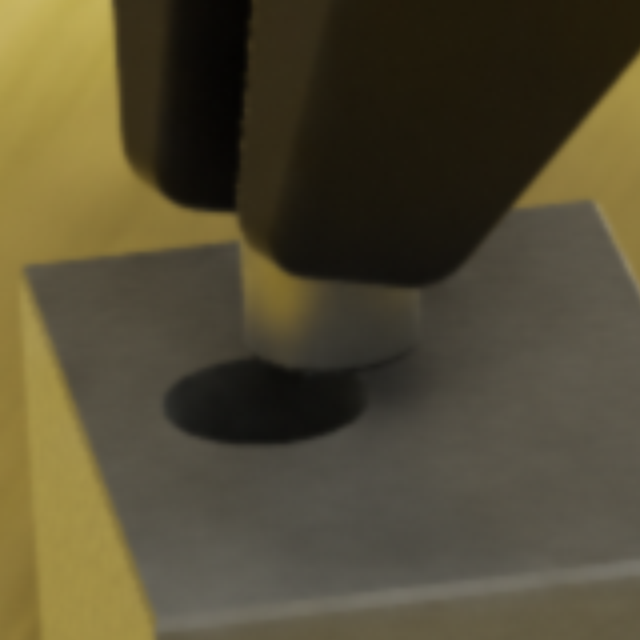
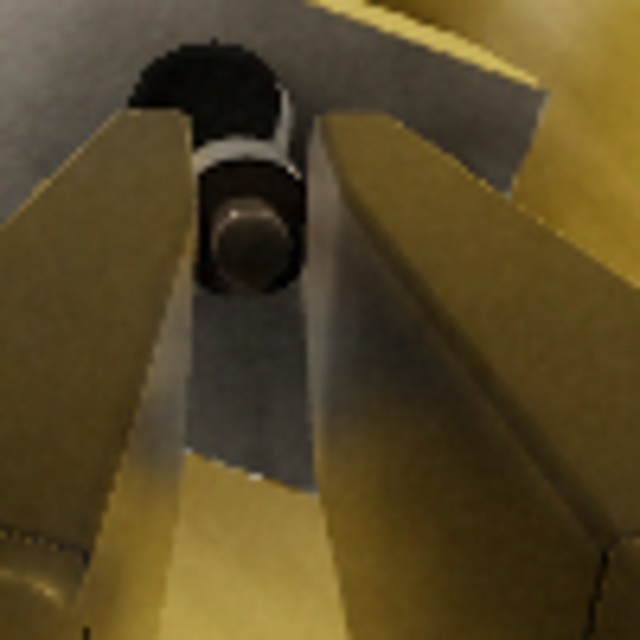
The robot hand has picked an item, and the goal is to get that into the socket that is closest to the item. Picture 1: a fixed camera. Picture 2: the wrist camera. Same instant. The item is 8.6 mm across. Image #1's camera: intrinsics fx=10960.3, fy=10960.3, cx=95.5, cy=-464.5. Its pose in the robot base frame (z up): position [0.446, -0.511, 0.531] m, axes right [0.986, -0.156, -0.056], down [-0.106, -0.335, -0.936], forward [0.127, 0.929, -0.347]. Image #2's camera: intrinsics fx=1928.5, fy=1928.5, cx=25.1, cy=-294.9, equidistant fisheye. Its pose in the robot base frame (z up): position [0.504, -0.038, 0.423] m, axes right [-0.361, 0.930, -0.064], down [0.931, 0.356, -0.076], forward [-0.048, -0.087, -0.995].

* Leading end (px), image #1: (333, 342)
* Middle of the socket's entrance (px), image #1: (266, 400)
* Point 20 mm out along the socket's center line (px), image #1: (245, 23)
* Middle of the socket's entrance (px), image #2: (208, 123)
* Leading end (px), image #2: (236, 205)
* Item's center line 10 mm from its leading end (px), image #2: (248, 239)
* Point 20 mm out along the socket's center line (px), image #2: (220, 177)
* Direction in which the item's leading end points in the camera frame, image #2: [0.04, 0.06, 1.00]
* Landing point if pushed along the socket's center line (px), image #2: (236, 202)
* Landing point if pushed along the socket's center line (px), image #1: (334, 362)

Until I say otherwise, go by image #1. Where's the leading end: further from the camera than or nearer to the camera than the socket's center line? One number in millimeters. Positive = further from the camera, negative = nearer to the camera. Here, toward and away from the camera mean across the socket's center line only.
4

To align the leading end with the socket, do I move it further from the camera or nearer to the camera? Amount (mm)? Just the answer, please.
Nearer, 4 mm

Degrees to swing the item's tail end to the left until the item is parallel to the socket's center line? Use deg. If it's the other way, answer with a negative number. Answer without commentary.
0.1

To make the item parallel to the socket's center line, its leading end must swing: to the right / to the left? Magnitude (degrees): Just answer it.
Right, 0.1°
